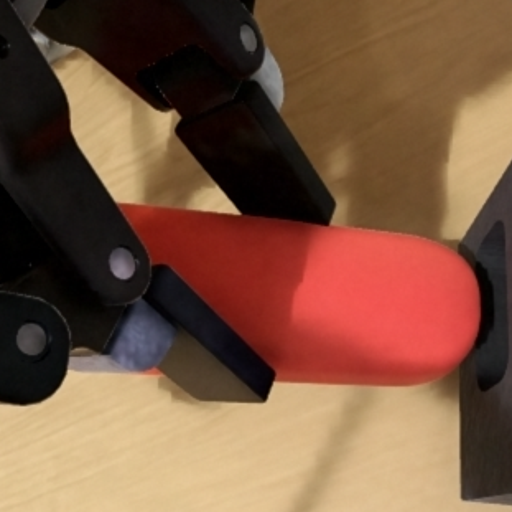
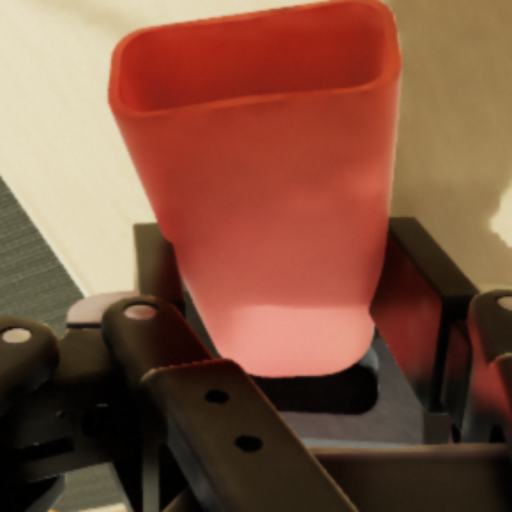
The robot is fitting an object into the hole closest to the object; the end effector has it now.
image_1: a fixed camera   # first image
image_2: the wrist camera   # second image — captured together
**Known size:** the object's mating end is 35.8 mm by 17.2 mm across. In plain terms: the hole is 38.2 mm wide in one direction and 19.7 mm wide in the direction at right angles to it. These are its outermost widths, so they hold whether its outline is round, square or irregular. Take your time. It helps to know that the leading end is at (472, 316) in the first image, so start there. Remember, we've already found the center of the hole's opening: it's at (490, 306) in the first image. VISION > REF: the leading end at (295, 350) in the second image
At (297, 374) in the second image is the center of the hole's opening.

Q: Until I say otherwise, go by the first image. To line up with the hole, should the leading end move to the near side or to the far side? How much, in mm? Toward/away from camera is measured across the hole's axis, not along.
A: near side, 4.7 mm

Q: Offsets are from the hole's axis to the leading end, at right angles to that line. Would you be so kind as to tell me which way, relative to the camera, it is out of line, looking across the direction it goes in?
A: Away from the camera

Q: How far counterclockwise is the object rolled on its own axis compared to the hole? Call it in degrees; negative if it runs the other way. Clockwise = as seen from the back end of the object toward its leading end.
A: 5

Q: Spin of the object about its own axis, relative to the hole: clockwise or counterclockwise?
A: counterclockwise
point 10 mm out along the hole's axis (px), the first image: (445, 303)
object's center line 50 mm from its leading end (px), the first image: (264, 299)
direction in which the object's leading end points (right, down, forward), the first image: [0.99, 0.09, -0.06]
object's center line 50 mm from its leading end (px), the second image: (278, 247)
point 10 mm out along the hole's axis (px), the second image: (293, 357)
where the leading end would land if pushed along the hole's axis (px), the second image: (295, 354)
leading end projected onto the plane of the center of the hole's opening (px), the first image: (482, 316)

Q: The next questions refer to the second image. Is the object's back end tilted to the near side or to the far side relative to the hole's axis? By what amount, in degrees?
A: near side, 1°
